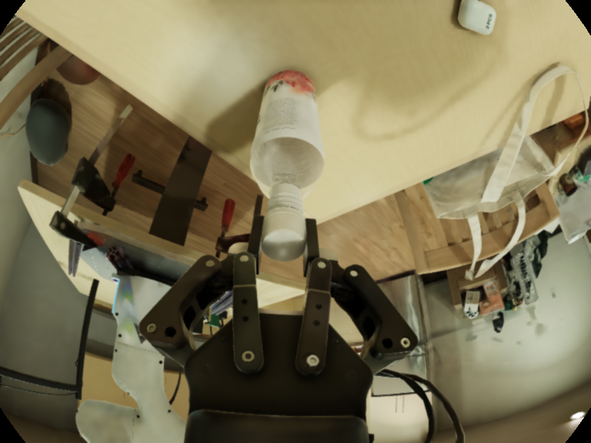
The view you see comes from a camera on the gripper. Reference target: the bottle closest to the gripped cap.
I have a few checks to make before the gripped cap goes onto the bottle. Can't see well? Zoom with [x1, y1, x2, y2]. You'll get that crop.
[250, 190, 350, 290]
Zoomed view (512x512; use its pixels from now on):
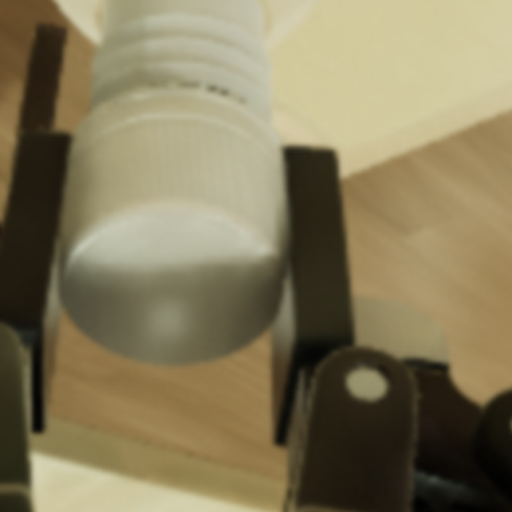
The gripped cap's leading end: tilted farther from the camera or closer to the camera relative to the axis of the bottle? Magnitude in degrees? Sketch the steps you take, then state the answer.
If it were straight, the gripped cap would be seen about 58° from end-on
It's seen about 39° from end-on
Its back end leans 58 - 39 = 19° closer to the camera, so its leading end points farther from the camera
Answer: Farther, 19 deg
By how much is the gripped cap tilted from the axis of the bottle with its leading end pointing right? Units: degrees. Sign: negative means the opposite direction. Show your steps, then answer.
Leading end at [176, 176]
20 mm back along its center line: [171, 275]
If it were straight, that would be at [172, 303]
The difference has a component of 1.7 px left
At about 7.63 px/mm, that's 1.7 / 7.63 = 0.2 mm
Its back end leans asin(0.2 / 20) = 1° that way, so its leading end points right
Answer: +1
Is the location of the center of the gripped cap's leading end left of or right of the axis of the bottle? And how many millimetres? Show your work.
Leading end at [176, 176], bottle at [179, 134]
Gap along the axis ≈ 6.8 mm
Pushed straight on, it lands at [177, 137]
Its miss has a component of 2.0 px left
Scale that way ≈ 6.94 px/mm
Offset = 2.0 / 6.94 = 0.3 mm
Answer: Left, 0.3 mm
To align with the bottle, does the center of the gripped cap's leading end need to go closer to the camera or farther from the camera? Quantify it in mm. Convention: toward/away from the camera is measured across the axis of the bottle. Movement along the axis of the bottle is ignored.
Closer, 0.6 mm
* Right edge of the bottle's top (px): [267, 137]
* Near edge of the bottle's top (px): [181, 82]
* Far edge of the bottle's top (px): [178, 181]
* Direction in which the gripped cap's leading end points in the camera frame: [0.00, -0.62, 0.78]
